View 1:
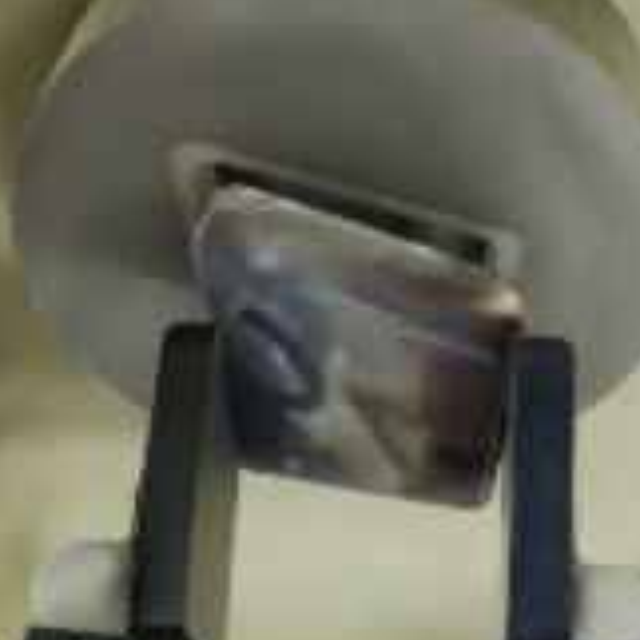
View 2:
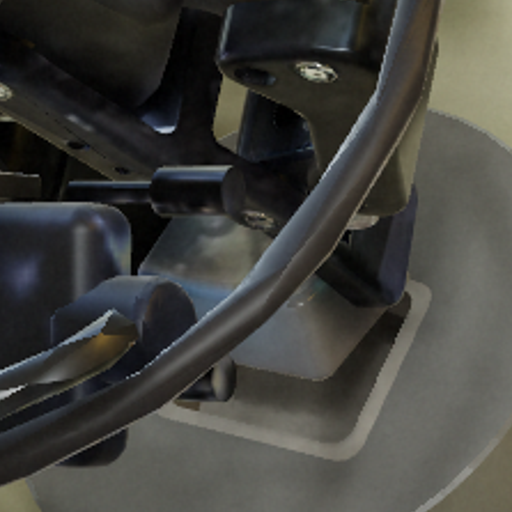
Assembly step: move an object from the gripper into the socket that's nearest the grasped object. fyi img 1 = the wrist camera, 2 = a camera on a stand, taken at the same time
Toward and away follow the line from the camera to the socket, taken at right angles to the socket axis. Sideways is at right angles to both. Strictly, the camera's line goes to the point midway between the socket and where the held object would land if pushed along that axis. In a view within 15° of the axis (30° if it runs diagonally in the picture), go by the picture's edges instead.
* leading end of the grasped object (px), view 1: (358, 323)
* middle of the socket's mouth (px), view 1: (341, 281)
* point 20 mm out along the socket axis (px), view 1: (329, 393)
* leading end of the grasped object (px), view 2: (279, 304)
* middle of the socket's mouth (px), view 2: (282, 333)
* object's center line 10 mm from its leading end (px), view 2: (263, 253)
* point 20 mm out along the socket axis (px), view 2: (234, 260)
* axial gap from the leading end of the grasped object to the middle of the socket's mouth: 8.0 mm
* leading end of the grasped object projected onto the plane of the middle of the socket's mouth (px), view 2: (298, 333)
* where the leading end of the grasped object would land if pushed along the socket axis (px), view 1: (362, 281)
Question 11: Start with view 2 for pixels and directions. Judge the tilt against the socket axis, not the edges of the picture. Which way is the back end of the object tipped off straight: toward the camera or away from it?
The back end is tipped away from the camera.
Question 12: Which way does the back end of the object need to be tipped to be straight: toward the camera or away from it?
The back end needs to be tipped toward the camera.
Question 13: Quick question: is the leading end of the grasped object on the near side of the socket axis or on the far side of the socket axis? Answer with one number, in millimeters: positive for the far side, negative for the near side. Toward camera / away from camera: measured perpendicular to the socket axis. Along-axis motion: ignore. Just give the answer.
-1.9
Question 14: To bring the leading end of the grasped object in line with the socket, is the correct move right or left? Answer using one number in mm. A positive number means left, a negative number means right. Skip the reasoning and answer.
2.2
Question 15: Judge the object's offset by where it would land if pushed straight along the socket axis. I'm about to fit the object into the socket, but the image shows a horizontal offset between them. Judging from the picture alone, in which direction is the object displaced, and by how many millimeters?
Right, 2.2 mm.
